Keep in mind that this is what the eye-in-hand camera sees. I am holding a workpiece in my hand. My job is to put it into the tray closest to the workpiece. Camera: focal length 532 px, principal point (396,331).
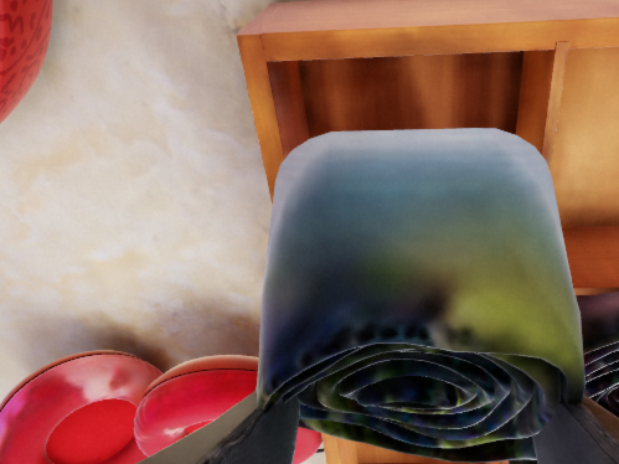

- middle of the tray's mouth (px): (412,191)
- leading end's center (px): (412,229)
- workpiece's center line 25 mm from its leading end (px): (412,296)
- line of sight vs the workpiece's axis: 50°
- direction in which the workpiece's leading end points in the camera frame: [0.01, -0.88, 0.48]
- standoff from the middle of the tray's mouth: 14 mm
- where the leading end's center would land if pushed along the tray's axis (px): (412,208)
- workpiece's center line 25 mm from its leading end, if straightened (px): (412,274)

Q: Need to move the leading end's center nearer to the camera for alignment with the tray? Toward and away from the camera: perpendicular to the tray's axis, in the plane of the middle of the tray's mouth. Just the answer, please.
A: yes

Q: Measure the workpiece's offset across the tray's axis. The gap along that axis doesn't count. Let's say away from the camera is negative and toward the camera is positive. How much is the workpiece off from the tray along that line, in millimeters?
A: -6 mm

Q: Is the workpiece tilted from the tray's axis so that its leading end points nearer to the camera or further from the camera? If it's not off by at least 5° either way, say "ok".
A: nearer
